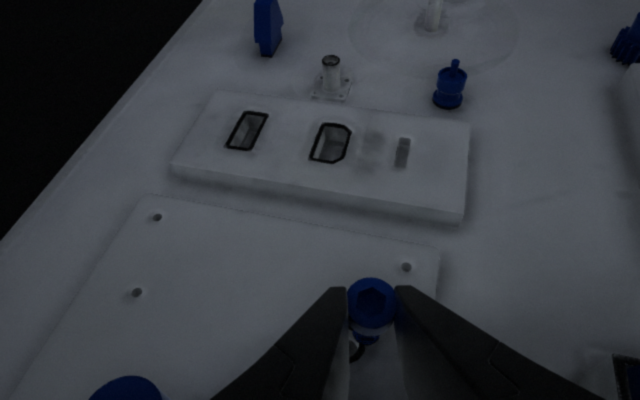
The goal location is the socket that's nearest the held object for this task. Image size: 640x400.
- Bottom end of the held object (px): (366,331)
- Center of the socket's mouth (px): (343,342)
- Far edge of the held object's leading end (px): (366,317)
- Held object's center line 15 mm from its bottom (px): (368,317)
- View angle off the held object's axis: 14°
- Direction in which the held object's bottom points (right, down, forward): [0.05, 0.51, 0.86]
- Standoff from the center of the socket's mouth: 2.5 mm
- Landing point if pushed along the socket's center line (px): (365,335)
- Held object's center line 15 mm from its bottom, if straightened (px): (368,309)
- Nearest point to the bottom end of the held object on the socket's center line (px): (342,339)
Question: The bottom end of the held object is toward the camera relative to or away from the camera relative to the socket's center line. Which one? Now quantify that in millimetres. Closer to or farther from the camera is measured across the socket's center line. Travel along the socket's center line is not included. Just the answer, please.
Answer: 2.7 mm away
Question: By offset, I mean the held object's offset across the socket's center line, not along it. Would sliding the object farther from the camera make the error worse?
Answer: Yes
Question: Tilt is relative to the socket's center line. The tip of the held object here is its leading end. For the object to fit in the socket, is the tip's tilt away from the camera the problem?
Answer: Yes
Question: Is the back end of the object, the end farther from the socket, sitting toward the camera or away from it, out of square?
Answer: Toward the camera
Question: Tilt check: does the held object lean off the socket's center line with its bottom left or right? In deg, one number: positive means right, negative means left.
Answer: -1
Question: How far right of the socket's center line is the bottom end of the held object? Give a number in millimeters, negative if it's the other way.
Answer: +6.5
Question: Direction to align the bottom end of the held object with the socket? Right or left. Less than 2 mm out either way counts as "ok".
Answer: Left
